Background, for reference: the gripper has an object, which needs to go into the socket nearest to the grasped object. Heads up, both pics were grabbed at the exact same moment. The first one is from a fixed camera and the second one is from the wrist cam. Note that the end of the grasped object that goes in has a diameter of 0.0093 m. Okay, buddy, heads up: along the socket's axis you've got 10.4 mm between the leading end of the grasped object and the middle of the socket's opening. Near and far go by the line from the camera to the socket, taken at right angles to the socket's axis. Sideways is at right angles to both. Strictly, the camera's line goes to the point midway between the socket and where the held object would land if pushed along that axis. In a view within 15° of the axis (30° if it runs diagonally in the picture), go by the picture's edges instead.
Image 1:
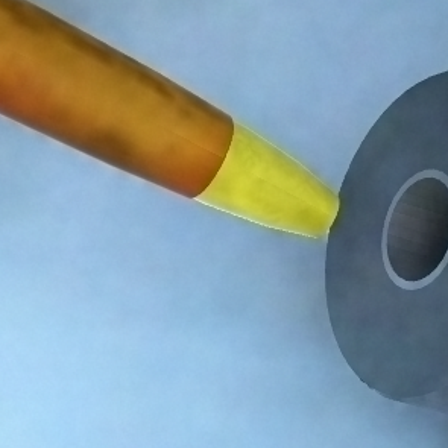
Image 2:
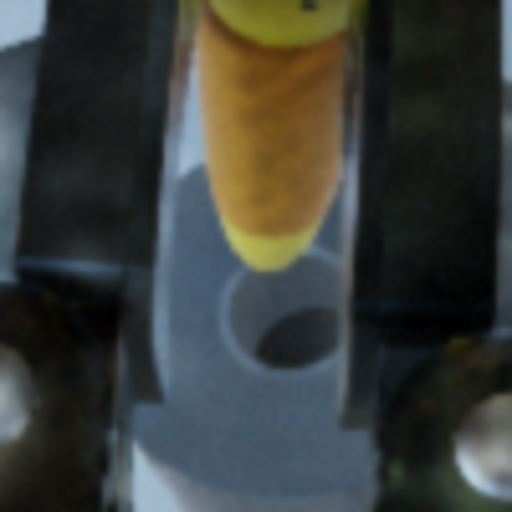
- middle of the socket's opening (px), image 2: [292, 310]
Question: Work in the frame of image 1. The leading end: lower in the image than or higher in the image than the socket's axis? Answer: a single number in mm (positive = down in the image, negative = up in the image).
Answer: 1.6
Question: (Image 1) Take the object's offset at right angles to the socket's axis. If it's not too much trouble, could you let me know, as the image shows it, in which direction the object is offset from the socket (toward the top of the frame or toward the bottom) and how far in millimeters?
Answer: Toward the bottom of the frame, 1.6 mm
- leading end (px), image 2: [268, 246]
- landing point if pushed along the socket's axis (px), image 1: [411, 242]
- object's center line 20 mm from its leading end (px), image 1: [166, 136]
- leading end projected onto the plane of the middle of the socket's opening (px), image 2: [288, 293]
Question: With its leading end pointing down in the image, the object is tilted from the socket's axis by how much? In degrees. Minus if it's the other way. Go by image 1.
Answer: 10
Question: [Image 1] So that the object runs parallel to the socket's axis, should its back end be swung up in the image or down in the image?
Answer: down
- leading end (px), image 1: [329, 217]
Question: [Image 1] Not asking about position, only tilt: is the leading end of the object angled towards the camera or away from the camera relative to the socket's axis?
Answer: towards
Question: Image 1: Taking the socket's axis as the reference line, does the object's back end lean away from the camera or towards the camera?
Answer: away
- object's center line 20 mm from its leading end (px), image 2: [273, 156]
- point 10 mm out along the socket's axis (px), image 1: [339, 205]
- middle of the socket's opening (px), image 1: [419, 228]
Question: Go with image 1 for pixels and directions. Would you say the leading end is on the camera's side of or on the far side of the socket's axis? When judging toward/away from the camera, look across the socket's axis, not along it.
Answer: far side
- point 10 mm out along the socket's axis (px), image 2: [273, 265]
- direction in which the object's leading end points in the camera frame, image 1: [0.89, 0.45, 0.08]
